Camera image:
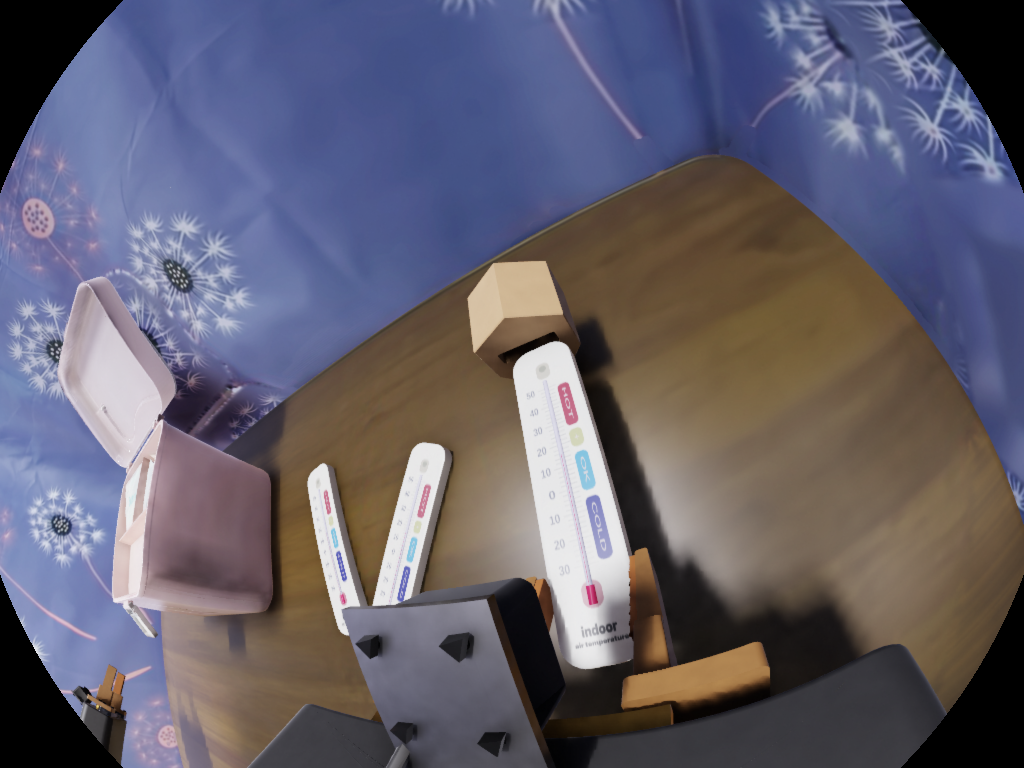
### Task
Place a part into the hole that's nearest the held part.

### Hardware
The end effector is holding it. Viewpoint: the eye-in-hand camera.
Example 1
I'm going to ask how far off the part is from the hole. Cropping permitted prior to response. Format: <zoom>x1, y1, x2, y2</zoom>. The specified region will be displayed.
<zoom>350, 260, 670, 580</zoom>
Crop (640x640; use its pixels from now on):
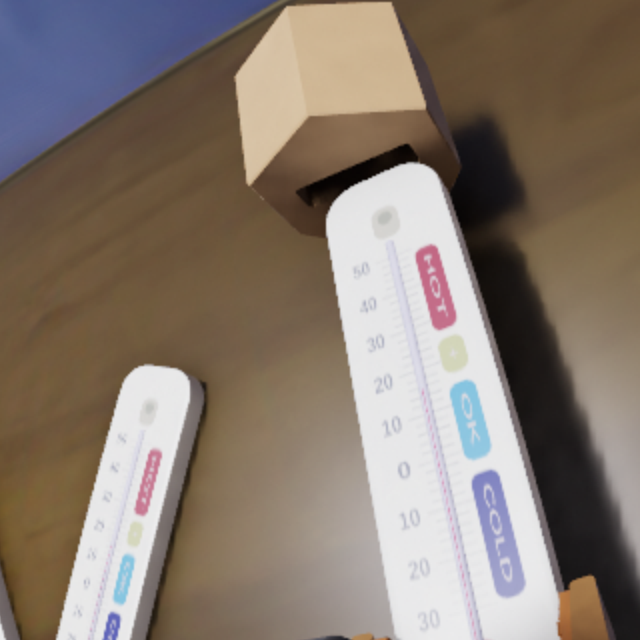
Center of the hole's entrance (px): x=357, y=176
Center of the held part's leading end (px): x=380, y=184
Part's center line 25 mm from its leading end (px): x=399, y=261
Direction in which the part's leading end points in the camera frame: [-0.13, -0.76, 0.63]
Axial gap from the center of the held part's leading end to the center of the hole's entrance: 2.9 mm
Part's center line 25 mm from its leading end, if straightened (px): x=401, y=268
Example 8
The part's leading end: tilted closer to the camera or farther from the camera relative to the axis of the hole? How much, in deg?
7 deg farther
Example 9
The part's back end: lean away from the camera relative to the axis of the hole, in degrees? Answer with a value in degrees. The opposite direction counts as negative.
-7
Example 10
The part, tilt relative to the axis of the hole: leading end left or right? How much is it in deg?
0 deg
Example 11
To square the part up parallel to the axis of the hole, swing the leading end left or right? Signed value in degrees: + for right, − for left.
0
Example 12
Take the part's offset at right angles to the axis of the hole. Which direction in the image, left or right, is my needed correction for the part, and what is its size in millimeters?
Left, 5.2 mm
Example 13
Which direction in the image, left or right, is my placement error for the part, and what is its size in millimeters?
Right, 5.2 mm
